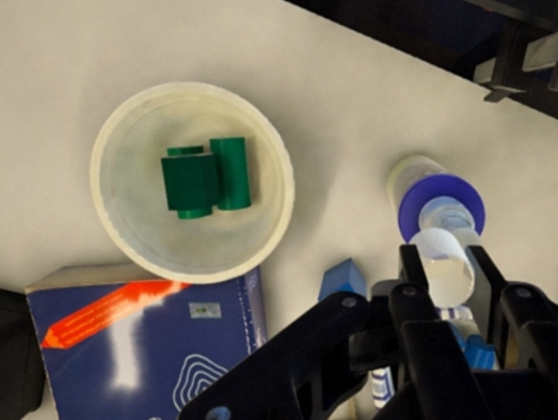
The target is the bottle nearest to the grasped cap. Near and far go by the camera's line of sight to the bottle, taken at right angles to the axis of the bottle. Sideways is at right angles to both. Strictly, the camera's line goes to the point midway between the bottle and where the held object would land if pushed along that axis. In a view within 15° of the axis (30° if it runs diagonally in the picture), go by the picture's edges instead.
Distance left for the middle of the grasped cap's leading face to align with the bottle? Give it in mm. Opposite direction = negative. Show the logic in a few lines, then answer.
Leading end at (433, 254), bottle at (463, 245)
Gap along the axis ≈ 4.7 mm
Pushed straight on, it lands at (431, 251)
Its miss has a component of 29.6 px left
Scale that way ≈ 2.2 px/mm
Offset = 29.6 / 2.2 = 13.5 mm
Final answer: -13.5
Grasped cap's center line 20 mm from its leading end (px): (441, 270)
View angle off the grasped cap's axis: 21 deg
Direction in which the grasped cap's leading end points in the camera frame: [-0.02, -0.18, 0.98]
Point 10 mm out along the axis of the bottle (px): (468, 252)
